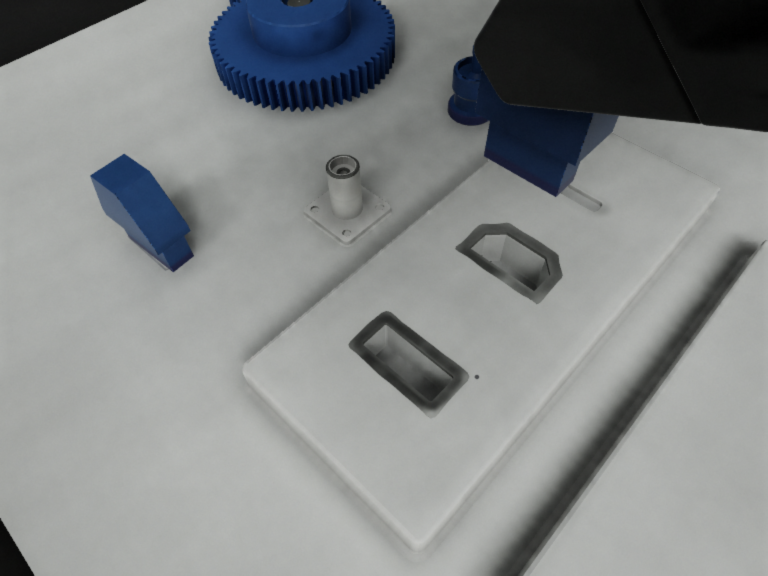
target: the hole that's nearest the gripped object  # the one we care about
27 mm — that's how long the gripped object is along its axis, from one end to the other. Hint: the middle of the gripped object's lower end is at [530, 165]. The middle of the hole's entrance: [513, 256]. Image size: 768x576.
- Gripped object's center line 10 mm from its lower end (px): [541, 123]
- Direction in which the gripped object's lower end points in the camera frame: [0.02, 0.57, 0.82]
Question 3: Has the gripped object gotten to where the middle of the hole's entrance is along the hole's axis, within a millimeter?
No
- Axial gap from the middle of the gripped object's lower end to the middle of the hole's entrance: 27.4 mm
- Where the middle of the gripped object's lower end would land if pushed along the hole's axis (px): [507, 253]
